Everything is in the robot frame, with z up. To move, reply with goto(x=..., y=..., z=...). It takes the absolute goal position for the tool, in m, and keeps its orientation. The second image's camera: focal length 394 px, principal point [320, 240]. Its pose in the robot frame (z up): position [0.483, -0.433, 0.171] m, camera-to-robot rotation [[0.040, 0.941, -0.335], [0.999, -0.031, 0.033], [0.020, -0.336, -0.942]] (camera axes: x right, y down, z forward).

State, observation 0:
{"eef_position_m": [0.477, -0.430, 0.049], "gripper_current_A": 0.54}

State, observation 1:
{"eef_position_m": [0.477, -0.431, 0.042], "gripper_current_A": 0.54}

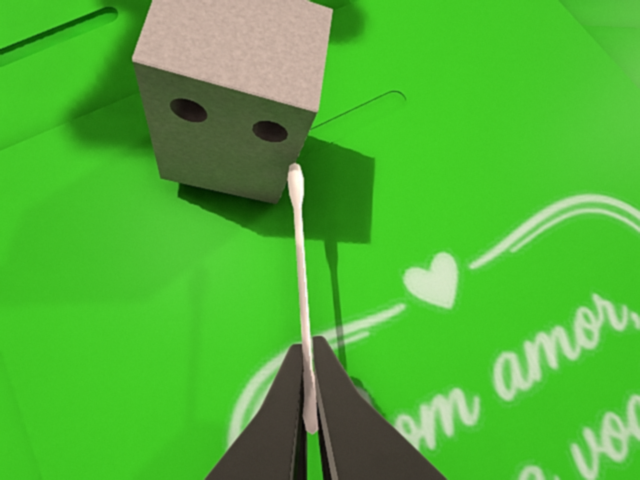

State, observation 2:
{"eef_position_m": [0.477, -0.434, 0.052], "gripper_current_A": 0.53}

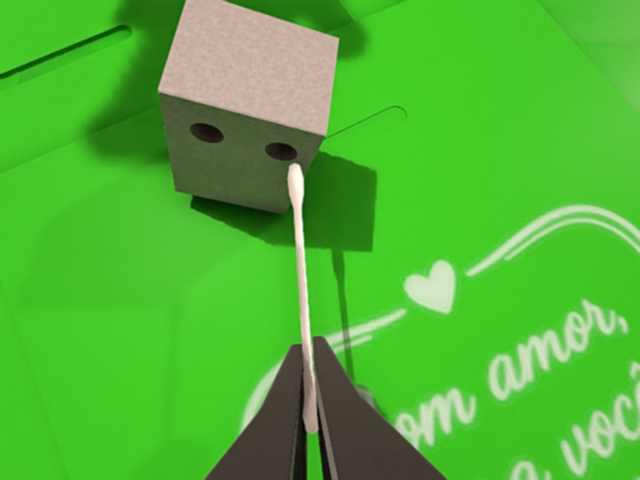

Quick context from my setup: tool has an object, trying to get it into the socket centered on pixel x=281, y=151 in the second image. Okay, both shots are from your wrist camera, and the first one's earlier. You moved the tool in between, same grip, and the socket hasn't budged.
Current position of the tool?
[0.477, -0.434, 0.052]
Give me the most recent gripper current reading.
0.53 A
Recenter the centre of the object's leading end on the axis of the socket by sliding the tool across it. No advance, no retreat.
goto(x=0.476, y=-0.438, z=0.055)
